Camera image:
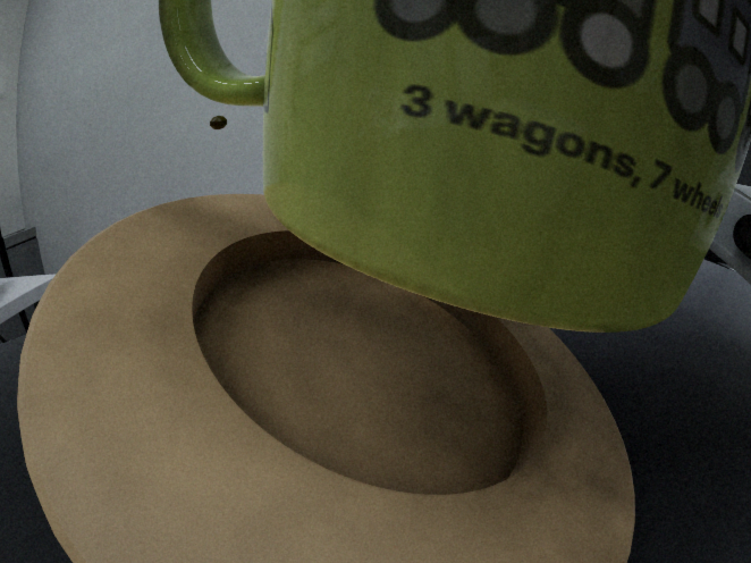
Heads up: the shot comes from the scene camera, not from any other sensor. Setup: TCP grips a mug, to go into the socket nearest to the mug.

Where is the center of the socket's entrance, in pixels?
(390,319)
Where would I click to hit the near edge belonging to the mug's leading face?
(458,316)
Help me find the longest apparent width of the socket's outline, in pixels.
380 px
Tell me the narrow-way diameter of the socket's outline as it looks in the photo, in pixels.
223 px
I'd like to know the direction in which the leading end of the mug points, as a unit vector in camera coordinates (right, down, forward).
[-0.13, 0.78, 0.62]
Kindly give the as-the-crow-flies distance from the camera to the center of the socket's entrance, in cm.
8.0 cm
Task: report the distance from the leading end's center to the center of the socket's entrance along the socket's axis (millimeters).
31.8 mm
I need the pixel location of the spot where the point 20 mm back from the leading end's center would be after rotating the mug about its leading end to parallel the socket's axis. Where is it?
(526,119)
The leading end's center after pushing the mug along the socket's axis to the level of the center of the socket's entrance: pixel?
(416,324)
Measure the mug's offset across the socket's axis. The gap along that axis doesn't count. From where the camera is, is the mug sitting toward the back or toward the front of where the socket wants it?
back
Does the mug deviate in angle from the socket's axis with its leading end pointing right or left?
Right
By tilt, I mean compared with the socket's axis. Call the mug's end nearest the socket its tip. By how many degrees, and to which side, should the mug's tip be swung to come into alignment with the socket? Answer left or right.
13 degrees, left
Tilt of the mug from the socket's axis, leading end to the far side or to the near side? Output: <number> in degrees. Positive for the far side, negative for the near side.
9
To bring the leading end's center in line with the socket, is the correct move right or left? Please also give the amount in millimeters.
Left, 5.9 mm
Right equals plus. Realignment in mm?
-5.9 mm
